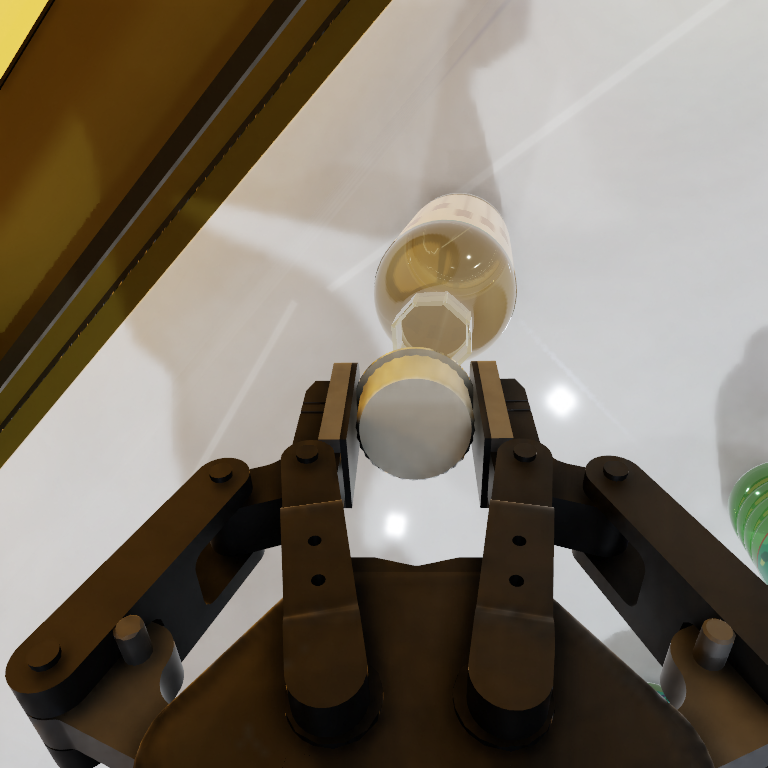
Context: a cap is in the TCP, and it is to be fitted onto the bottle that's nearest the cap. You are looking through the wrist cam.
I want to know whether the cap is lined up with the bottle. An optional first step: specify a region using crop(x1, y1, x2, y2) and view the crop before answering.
crop(330, 240, 570, 480)
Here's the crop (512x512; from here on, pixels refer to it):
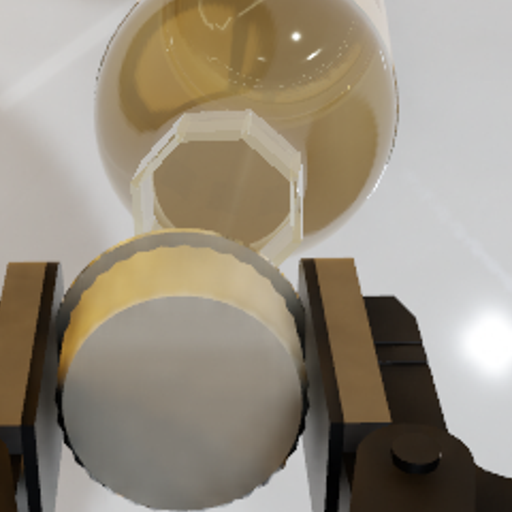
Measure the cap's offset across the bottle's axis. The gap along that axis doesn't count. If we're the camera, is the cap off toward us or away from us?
away from us
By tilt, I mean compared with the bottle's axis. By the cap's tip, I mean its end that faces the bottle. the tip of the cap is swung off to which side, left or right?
left
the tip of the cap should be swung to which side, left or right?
right
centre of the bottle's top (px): (215, 213)
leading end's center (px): (180, 350)
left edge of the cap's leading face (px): (54, 321)
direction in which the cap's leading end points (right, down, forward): [0.04, -0.38, 0.92]
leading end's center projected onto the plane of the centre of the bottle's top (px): (204, 265)
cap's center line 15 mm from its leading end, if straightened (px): (167, 400)
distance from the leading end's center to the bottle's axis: 8.4 mm
